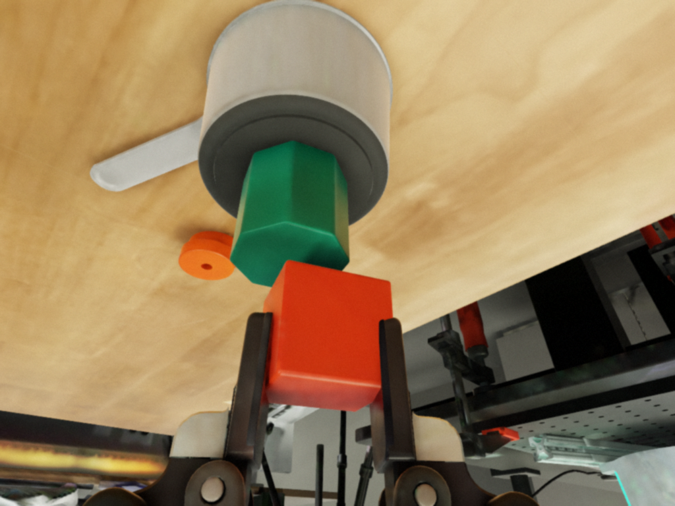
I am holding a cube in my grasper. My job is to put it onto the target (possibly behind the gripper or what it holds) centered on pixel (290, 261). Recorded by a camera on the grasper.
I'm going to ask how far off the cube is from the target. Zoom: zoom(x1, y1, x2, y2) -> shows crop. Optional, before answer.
zoom(200, 140, 510, 450)
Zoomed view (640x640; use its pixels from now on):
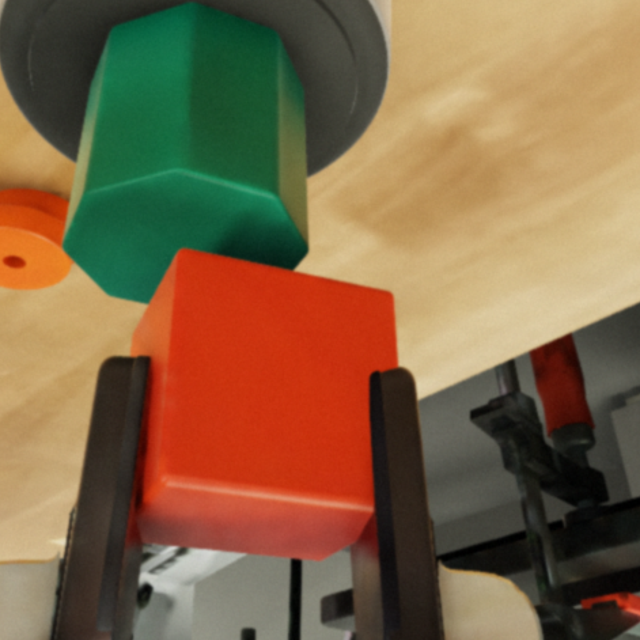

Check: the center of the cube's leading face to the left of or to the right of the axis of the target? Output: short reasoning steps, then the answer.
Leading end at (258, 310), target at (186, 252)
Gap along the axis ≈ 10.8 mm
Pushed straight on, it lands at (259, 253)
Its miss has a component of 72.7 px to the right
Scale that way ≈ 6.19 px/mm
Offset = 72.7 / 6.19 = 11.7 mm
Answer: Right

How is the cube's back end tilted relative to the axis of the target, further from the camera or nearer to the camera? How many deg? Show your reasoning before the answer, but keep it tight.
If it were straight, the cube would be seen about 59° from end-on
It's seen about 61° from end-on
Its back end leans 61 - 59 = 2° further from the camera, so its leading end points nearer to the camera
Answer: Further, 2°

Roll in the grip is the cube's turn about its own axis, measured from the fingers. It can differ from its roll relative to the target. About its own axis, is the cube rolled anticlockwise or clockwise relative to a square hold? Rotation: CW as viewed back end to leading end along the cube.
Clockwise

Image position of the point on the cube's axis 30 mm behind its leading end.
(253, 507)

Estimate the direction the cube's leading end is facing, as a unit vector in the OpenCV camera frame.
[0.01, -0.83, 0.56]

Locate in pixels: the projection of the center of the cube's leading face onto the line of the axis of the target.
(182, 309)

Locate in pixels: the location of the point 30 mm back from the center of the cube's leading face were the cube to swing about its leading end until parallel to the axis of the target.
(256, 504)
